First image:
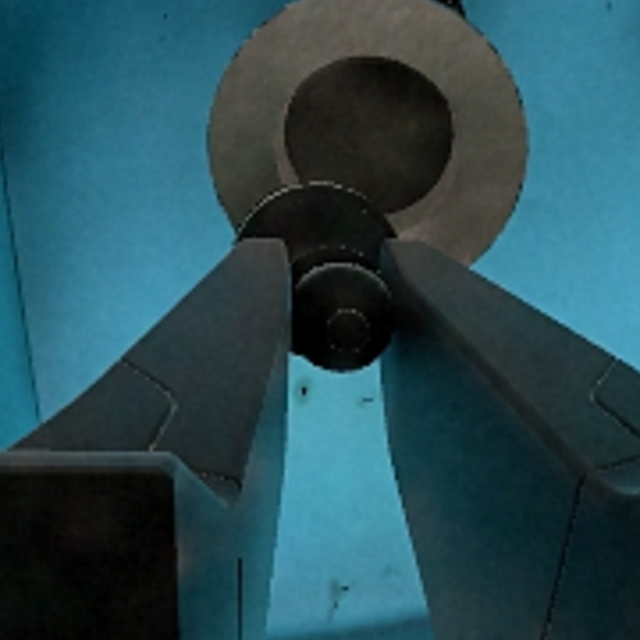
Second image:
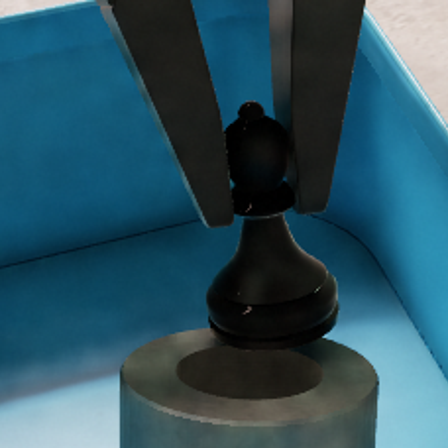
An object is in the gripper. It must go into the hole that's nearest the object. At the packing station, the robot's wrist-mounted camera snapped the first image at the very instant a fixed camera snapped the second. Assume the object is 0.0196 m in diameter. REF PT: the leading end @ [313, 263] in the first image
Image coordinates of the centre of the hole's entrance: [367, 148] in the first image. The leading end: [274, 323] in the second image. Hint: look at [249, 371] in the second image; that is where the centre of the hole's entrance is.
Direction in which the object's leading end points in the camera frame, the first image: [-0.03, -0.19, 0.98]
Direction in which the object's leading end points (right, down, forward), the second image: [0.10, 0.86, 0.50]
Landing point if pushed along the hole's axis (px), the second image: [274, 337]

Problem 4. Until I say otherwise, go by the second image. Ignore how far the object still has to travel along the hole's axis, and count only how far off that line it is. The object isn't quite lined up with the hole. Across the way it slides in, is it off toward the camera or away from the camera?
away

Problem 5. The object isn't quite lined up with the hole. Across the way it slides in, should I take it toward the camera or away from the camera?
toward
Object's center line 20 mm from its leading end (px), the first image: [331, 299]
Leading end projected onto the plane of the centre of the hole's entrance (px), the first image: [314, 259]
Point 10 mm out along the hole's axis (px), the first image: [366, 162]

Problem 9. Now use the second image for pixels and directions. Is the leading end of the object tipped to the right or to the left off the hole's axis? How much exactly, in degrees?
8 degrees right

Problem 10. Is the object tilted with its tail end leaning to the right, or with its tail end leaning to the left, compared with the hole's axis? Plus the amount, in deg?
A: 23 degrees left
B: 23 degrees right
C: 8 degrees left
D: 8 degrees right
C
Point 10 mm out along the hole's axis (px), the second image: [251, 305]
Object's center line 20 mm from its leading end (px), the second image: [260, 199]

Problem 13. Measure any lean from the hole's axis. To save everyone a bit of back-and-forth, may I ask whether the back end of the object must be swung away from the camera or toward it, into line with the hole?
Away

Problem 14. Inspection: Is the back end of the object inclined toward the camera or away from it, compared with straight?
The back end is inclined 6° toward the camera.
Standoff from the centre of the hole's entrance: 2.3 mm

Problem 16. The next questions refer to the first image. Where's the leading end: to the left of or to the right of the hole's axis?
Left
